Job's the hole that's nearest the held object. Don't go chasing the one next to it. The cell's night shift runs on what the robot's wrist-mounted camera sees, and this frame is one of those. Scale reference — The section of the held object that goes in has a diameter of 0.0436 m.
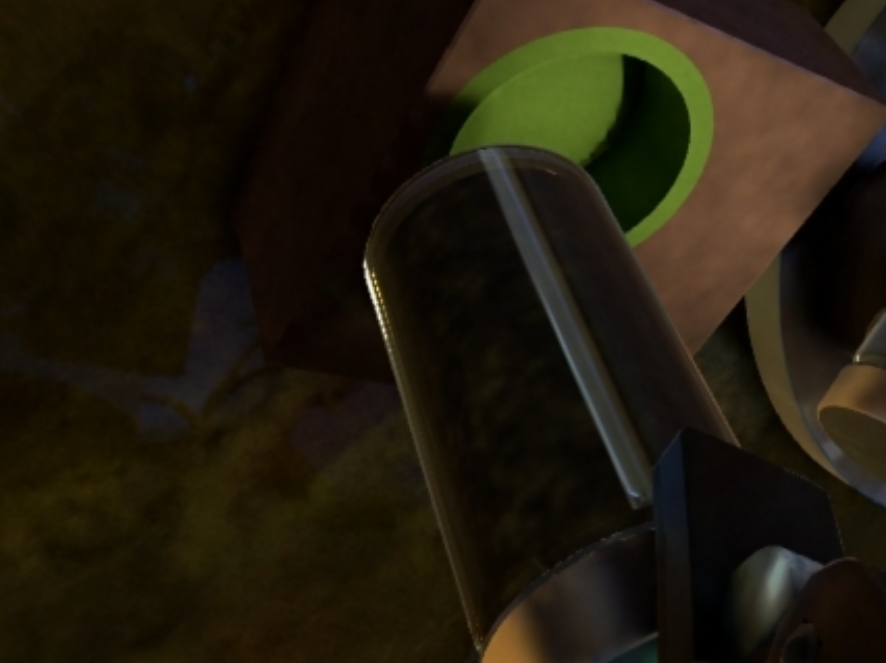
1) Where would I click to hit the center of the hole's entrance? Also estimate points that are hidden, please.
(571, 163)
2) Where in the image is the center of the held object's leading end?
(484, 237)
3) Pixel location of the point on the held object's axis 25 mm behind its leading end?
(525, 336)
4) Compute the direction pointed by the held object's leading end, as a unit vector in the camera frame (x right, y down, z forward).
[-0.32, -0.67, 0.67]
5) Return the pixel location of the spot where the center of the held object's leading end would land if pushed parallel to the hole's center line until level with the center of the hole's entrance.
(458, 176)
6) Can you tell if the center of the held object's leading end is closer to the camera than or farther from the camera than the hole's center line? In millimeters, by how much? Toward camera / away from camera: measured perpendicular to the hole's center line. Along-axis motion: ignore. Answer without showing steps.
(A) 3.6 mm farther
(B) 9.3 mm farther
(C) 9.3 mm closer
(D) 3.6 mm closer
C
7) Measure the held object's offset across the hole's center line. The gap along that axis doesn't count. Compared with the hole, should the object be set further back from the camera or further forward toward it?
Further back
